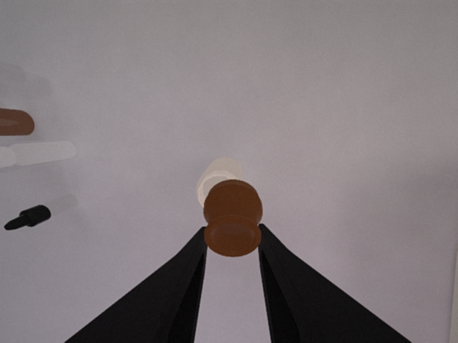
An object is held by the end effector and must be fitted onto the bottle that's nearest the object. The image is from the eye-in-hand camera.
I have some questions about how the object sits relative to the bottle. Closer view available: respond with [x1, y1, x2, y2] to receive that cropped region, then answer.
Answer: [200, 130, 320, 250]
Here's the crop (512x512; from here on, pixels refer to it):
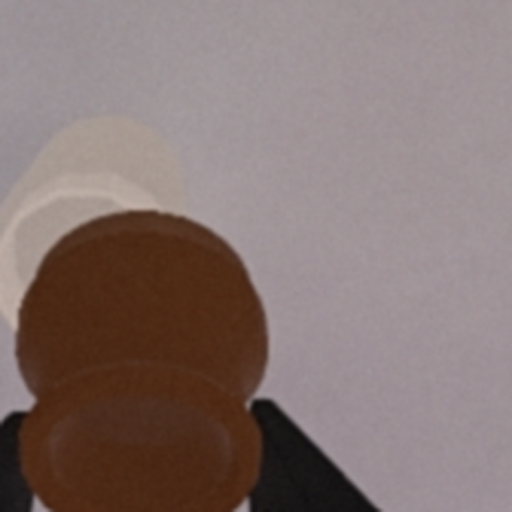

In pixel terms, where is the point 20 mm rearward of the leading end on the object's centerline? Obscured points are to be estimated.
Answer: [140, 390]

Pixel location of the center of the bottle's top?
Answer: [85, 277]

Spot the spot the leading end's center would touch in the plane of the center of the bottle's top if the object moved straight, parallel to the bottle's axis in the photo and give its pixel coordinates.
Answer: [142, 288]

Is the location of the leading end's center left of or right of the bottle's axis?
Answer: Right

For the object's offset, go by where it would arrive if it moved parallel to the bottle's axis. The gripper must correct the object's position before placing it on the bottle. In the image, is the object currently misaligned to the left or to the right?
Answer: To the right

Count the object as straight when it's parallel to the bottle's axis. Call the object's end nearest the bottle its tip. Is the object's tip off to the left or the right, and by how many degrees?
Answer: The left, 2.7°

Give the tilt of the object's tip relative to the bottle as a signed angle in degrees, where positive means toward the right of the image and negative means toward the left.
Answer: -2.7°

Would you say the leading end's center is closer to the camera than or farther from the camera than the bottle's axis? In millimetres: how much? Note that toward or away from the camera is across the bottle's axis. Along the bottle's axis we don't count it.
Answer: 0 mm

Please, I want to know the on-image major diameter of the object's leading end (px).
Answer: 221

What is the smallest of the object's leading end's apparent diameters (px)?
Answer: 174

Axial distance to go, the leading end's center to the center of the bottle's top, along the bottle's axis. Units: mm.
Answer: 8 mm

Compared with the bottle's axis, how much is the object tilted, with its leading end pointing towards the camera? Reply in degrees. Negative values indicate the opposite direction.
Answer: 15.4

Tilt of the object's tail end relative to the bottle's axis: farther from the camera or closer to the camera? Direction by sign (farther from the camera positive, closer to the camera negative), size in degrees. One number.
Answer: 15.4

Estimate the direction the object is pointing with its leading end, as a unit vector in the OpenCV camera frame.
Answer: [0.03, -0.49, 0.87]

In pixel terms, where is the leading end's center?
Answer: [141, 304]
